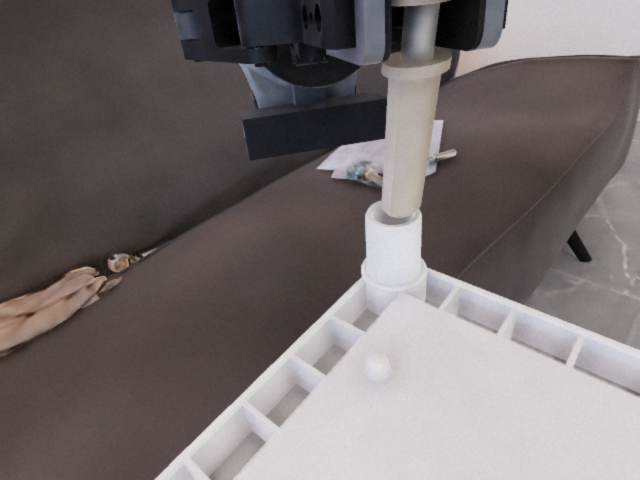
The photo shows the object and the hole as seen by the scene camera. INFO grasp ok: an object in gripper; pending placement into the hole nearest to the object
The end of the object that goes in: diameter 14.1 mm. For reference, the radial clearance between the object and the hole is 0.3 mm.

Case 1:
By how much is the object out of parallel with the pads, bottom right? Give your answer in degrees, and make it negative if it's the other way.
+2
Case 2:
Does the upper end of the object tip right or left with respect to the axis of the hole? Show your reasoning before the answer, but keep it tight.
Bottom at [400, 209]
50 mm back along its center line: [409, 61]
If it were straight, that would be at [401, 57]
The difference has a component of 7.8 px right
At about 3.76 px/mm, that's 7.8 / 3.76 = 2.1 mm
Its upper end leans asin(2.1 / 50) = 2° that way, so its bottom points left
Answer: right
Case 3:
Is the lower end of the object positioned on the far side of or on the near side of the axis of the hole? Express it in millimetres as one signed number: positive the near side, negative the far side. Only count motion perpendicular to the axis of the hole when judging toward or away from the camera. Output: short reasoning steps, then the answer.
Bottom at [400, 209], hole at [393, 212]
Gap along the axis ≈ 3.0 mm
Pushed straight in, it lands at [400, 216]
Its miss has a component of 4.5 px to the near side
Scale that way ≈ 1.57 px/mm
Offset = 4.5 / 1.57 = 2.9 mm
Answer: +2.9
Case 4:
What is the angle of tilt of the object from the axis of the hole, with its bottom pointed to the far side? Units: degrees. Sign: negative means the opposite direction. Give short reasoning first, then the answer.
Bottom at [400, 209]
50 mm back along its center line: [409, 61]
If it were straight, that would be at [401, 57]
The difference has a component of 3.7 px to the near side
At about 0.98 px/mm, that's 3.7 / 0.98 = 3.8 mm
Its upper end leans asin(3.8 / 50) = 4° that way, so its bottom points to the far side
Answer: +4
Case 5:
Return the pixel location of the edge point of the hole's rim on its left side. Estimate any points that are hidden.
[371, 212]
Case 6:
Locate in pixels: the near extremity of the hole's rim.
[392, 224]
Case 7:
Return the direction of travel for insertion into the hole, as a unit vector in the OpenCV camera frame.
[0.11, 0.80, 0.60]
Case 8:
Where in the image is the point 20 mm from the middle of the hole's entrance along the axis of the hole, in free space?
[392, 161]
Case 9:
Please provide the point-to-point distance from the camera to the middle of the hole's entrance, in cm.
15.2 cm
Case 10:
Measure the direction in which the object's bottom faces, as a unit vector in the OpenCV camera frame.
[0.08, 0.75, 0.66]
